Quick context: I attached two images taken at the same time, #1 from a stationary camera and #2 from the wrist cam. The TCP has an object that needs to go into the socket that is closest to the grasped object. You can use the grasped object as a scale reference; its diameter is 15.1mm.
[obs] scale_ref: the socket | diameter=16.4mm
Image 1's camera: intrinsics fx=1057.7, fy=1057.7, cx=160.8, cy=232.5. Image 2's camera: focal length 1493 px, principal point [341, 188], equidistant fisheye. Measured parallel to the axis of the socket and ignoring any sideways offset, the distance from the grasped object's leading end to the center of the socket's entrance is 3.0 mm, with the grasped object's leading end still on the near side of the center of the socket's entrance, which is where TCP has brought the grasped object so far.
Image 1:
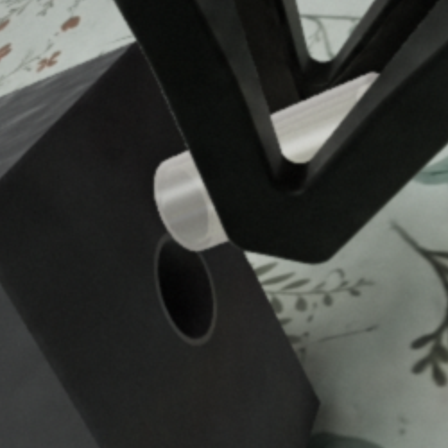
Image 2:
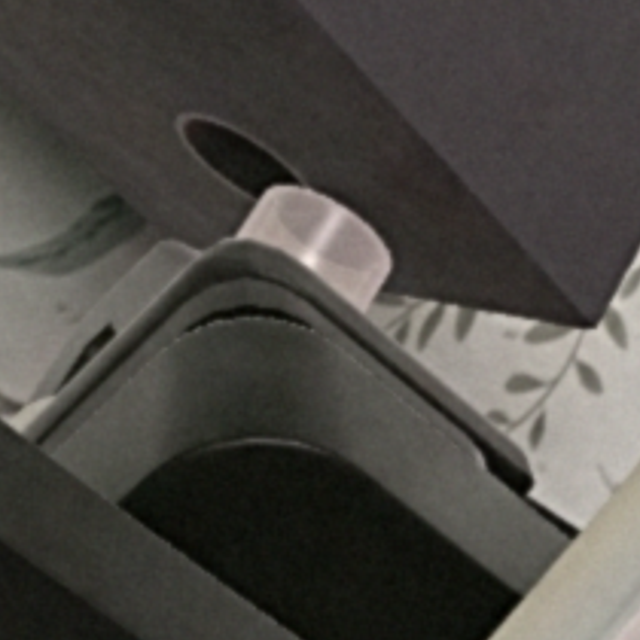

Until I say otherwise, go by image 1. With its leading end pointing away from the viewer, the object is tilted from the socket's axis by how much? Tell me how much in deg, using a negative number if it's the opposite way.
4.7
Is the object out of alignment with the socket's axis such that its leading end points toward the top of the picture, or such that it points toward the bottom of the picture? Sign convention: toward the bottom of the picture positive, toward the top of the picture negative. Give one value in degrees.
3.5
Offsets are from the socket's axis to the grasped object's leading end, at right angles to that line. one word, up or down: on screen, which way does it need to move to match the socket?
down
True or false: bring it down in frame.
True
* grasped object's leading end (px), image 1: [184, 205]
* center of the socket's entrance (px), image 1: [186, 287]
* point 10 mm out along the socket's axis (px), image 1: [242, 272]
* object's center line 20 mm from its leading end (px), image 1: [292, 161]
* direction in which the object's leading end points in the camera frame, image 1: [-0.78, 0.30, 0.55]
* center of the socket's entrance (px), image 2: [246, 166]
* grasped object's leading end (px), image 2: [327, 232]
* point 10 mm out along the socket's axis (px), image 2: [196, 241]
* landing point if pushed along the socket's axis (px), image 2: [342, 208]
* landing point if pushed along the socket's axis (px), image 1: [167, 210]
